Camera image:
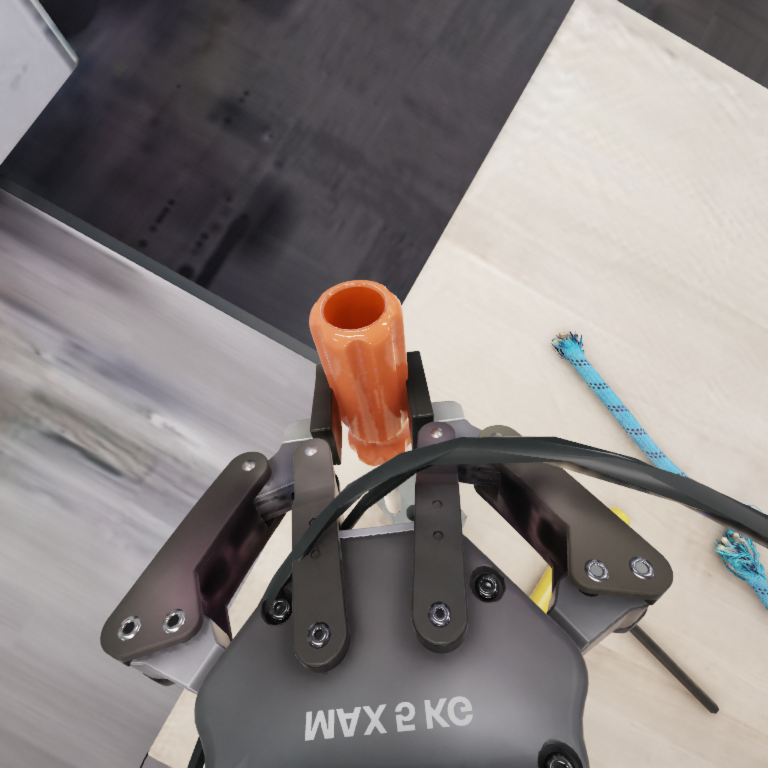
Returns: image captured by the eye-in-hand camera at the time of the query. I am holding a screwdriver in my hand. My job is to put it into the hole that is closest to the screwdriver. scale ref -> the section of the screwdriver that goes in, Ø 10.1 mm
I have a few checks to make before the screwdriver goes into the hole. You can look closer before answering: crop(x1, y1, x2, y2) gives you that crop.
crop(350, 460, 450, 560)
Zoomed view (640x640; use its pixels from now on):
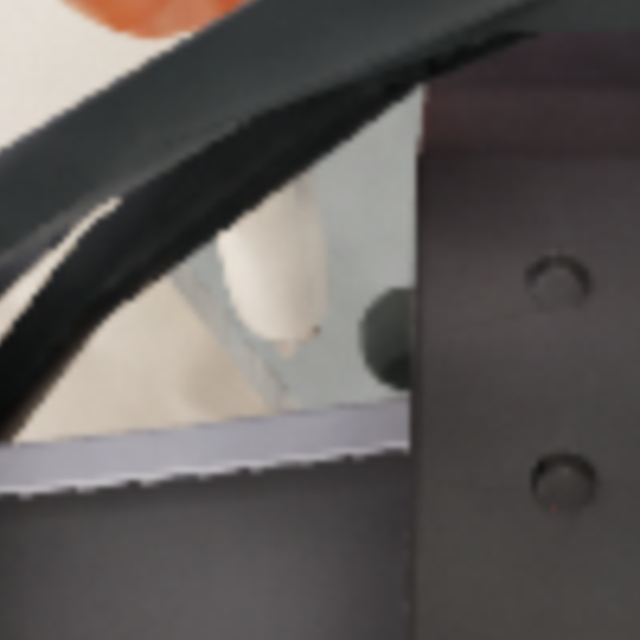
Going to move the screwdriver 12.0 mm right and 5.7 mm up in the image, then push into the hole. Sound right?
Not yet. Swing the screwdriver's back end 5 deg down in the image, pivoting on its leading end. Then make that move, and push it straight in.
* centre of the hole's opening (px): [412, 338]
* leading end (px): [291, 339]
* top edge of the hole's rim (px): [410, 284]
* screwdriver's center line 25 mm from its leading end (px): [274, 253]
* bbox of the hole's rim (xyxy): [359, 285, 465, 392]
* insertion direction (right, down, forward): [0.09, 0.50, 0.86]
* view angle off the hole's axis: 13 deg
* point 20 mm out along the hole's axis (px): [406, 293]
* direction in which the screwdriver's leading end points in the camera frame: [0.09, 0.58, 0.81]
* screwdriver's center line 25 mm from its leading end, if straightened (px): [274, 277]
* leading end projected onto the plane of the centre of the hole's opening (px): [307, 393]
